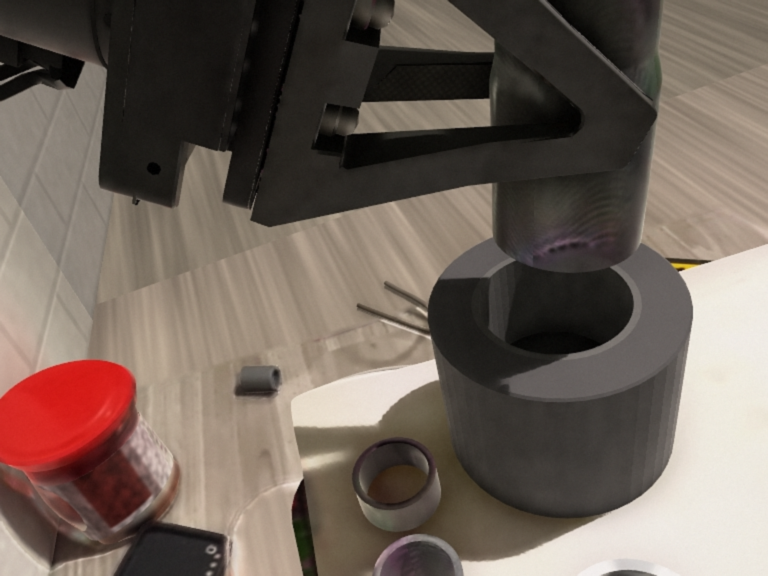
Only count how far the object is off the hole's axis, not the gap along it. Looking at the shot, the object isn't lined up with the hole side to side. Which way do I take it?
Left
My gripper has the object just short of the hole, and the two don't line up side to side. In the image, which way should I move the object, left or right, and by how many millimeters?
Left, 3.5 mm
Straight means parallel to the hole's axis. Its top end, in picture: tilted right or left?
right
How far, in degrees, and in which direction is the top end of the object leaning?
3° to the right
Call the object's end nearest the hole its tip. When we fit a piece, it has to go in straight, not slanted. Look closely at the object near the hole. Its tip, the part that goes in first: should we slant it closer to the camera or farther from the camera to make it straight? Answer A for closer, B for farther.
B
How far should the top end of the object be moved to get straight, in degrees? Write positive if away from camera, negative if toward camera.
-4°
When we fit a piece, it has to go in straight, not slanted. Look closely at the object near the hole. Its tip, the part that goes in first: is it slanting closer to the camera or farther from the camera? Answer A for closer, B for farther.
A
